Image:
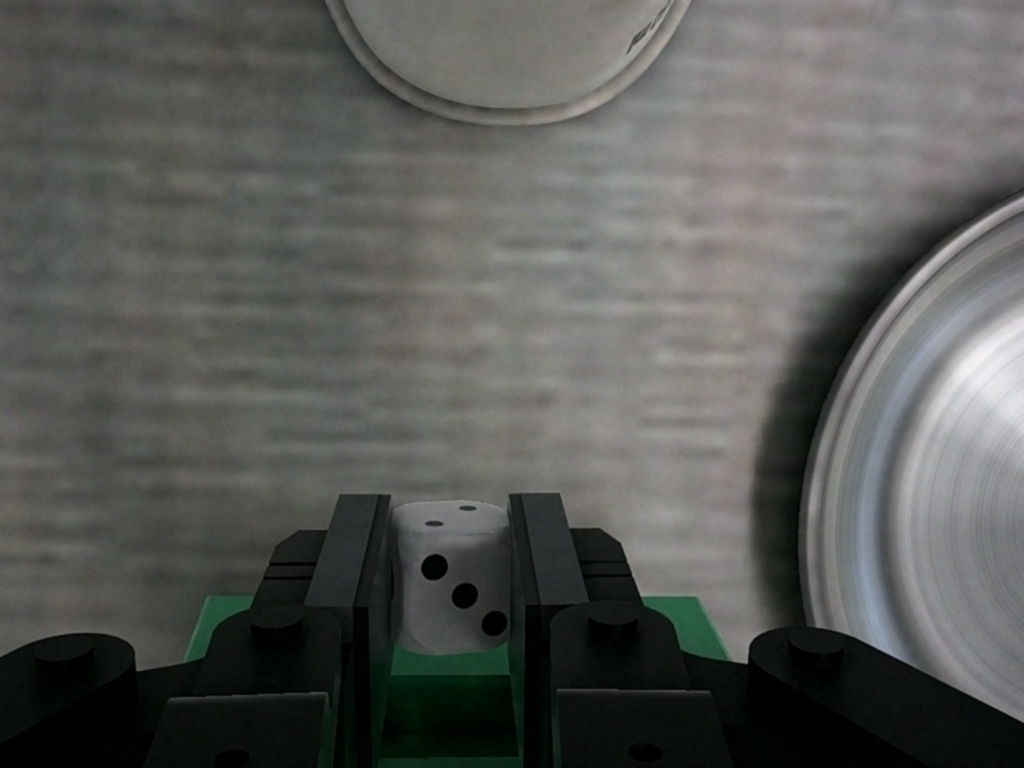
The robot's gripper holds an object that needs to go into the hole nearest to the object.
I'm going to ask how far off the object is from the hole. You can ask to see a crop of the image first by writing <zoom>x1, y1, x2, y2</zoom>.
<zoom>220, 328, 660, 768</zoom>
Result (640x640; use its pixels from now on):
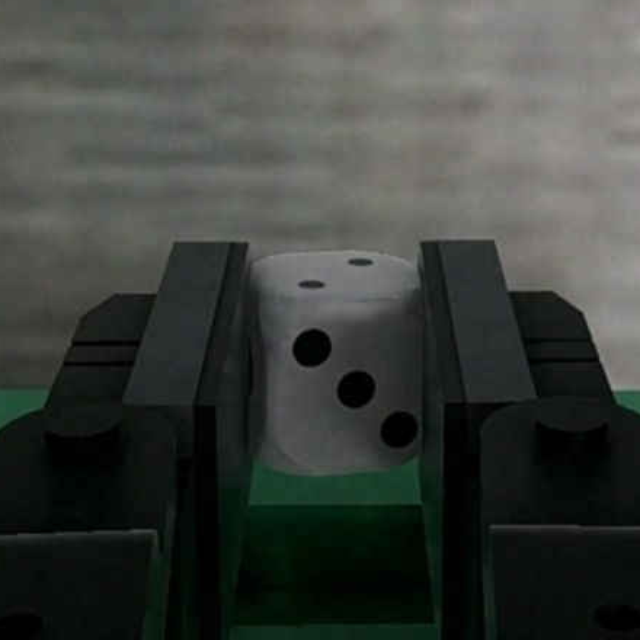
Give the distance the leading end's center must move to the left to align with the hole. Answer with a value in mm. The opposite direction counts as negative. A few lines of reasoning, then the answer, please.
Leading end at [332, 443], hole at [332, 560]
Gap along the axis ≈ 12.2 mm
Pushed straight in, it lands at [328, 563]
Its miss has a component of 4.1 px to the left
Scale that way ≈ 10.82 px/mm
Offset = 4.1 / 10.82 = 0.4 mm
So: -0.4
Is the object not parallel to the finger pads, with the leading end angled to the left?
yes
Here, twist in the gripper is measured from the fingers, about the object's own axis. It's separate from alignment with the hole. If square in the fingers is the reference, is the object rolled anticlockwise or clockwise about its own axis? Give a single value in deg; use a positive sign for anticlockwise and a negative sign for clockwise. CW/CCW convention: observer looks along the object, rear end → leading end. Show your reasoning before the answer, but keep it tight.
Across its leading end, its midline runs from [245, 450] to [416, 436]
Square in the fingers, that would run from [243, 441] to [420, 445]
So it's rolled about 14° anticlockwise
So: 14
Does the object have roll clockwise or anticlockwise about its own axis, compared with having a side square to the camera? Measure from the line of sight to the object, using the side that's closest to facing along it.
anticlockwise
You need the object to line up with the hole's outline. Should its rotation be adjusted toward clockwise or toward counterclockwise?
It should be adjusted toward clockwise.
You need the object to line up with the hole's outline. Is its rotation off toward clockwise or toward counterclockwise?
It's off toward counterclockwise.
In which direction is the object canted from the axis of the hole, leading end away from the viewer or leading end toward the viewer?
toward
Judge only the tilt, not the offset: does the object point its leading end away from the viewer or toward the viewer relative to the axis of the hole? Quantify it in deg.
4° toward
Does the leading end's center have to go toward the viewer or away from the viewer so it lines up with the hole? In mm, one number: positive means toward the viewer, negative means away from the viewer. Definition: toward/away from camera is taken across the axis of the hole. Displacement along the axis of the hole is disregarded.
-0.6
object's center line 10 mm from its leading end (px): [334, 337]
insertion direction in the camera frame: [-0.04, 0.97, 0.26]
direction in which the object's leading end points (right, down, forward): [-0.04, 0.98, 0.18]
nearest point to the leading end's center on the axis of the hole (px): [336, 440]
